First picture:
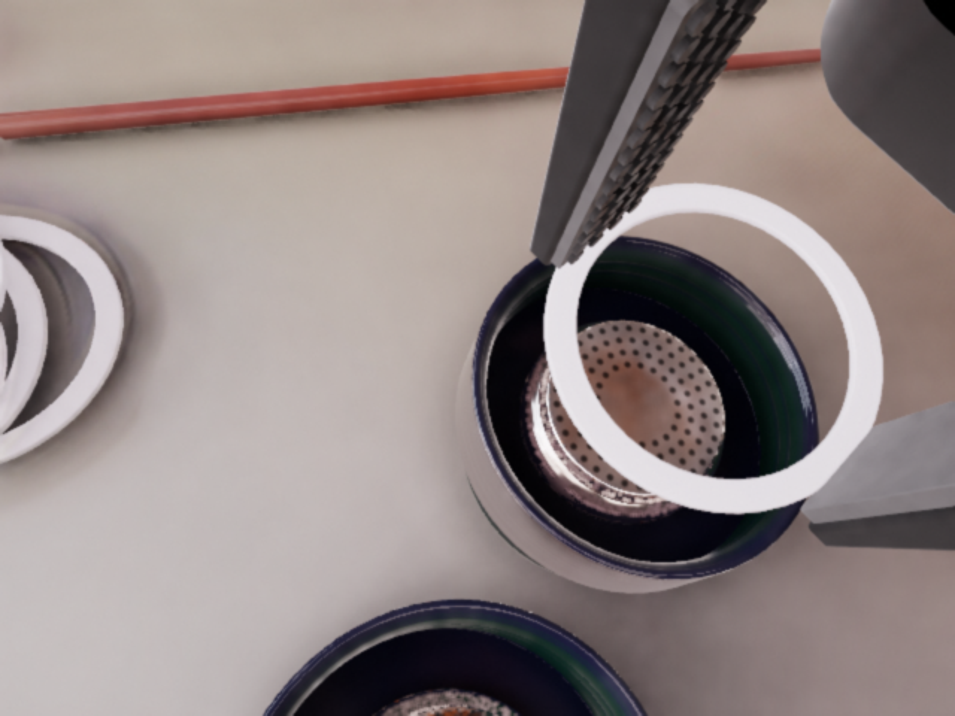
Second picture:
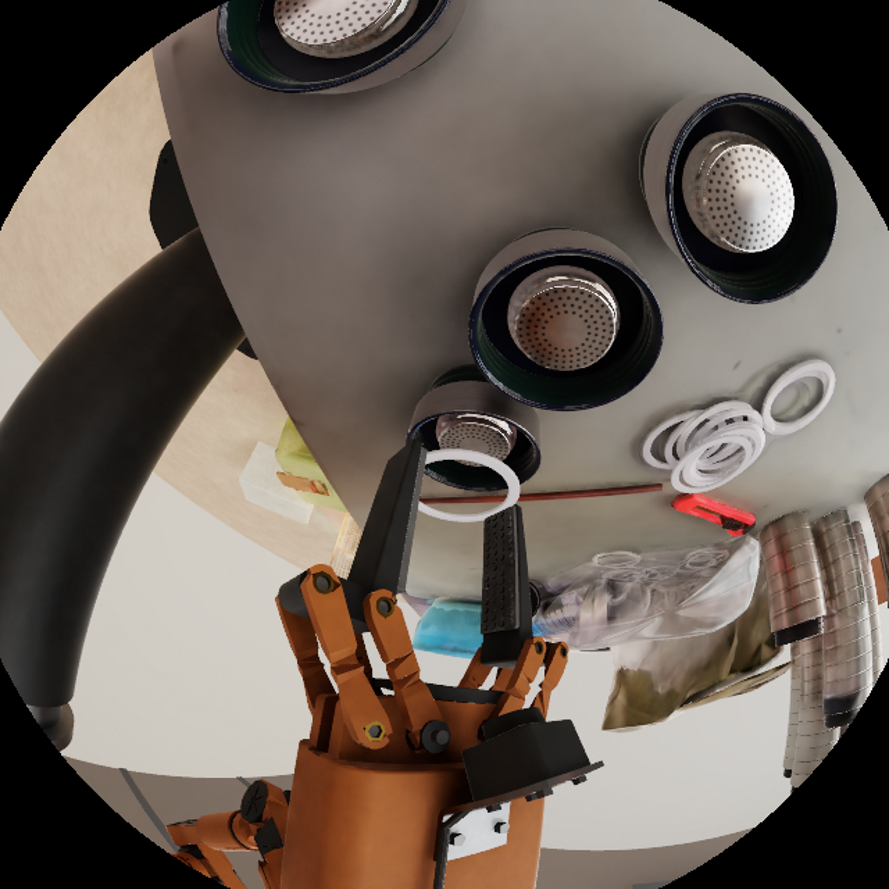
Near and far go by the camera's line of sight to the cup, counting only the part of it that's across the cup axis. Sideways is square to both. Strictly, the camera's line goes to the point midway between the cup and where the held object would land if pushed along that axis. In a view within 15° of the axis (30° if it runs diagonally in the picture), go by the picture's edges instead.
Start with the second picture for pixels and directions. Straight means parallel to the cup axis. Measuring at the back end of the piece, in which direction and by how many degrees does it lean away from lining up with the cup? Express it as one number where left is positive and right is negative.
-3.6°
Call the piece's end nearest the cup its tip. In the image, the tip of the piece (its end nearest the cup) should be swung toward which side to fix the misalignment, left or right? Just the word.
right
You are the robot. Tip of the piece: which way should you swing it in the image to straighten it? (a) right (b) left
a
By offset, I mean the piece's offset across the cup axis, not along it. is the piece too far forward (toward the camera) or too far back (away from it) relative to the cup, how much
too far back, 4.2 mm
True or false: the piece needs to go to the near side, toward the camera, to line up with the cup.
True
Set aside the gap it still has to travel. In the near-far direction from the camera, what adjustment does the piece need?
Move it nearer the camera.
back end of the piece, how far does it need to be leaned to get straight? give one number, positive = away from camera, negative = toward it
+5.8°
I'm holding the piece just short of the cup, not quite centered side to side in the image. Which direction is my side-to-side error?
Leftward.
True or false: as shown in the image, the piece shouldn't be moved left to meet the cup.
True
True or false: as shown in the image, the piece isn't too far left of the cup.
False
